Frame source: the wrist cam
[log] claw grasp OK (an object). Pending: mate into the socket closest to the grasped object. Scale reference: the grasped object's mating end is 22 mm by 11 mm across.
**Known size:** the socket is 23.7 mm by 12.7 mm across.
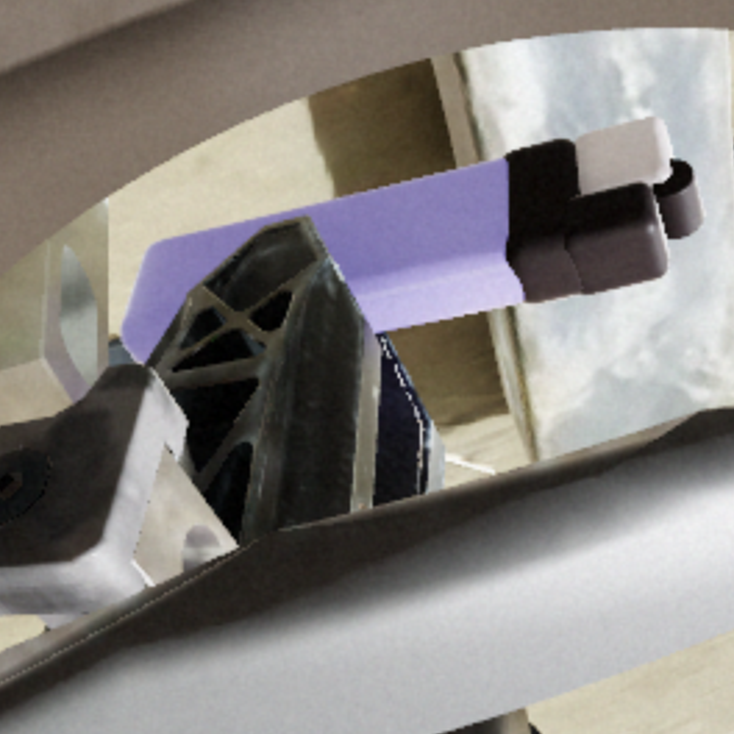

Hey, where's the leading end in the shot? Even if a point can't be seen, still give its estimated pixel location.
[139, 308]

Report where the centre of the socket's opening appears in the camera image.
[79, 314]

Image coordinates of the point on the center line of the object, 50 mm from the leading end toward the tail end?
[456, 240]

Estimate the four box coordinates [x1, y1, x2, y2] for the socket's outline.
[59, 245, 97, 387]

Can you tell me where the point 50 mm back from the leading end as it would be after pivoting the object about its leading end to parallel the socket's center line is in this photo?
[453, 199]

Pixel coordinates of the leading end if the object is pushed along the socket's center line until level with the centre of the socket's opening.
[100, 320]

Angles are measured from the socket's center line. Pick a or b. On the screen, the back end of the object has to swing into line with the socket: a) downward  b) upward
b

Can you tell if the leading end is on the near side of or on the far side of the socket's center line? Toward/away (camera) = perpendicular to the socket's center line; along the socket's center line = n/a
Far side

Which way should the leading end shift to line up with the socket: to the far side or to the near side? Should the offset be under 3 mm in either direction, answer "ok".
Near side

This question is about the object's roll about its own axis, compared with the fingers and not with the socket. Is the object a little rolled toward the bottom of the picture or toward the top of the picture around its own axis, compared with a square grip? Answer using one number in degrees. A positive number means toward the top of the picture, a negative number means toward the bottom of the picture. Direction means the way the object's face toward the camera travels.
-2

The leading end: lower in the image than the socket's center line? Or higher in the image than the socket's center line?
Lower

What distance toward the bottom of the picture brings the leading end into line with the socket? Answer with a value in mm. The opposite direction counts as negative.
-2

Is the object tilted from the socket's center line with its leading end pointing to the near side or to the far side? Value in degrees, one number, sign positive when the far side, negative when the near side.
16

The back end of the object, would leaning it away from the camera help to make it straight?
Yes

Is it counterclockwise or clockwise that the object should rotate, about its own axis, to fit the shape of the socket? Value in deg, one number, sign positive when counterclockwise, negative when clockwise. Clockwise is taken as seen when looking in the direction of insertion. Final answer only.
-1

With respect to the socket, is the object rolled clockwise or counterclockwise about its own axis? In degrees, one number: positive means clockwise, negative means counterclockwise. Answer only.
-1

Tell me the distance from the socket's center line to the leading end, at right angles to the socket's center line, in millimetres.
10 mm
